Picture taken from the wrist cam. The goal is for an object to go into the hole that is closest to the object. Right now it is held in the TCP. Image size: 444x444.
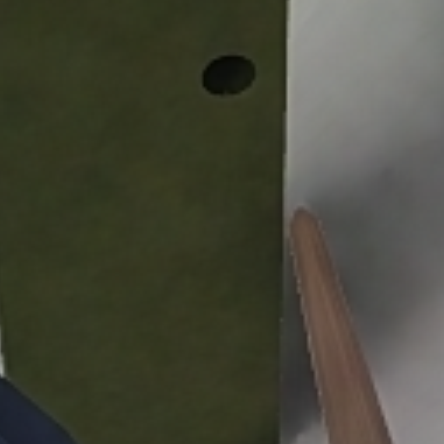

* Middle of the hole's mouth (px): [228, 75]
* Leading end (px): [300, 212]
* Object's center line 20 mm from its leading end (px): [328, 319]
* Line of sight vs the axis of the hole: 44 degrees
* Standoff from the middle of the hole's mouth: 5.0 mm
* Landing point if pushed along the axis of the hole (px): [292, 181]
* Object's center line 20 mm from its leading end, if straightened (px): [335, 347]
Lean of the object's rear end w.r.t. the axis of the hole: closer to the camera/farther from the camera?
Closer
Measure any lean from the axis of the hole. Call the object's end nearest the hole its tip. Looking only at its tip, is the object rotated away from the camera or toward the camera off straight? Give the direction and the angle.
Away from the camera, 12°
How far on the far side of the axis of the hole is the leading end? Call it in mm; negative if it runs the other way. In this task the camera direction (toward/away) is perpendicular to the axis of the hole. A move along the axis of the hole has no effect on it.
18.8
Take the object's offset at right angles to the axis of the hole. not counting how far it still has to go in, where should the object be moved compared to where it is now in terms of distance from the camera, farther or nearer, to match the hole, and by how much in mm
nearer, 18.8 mm
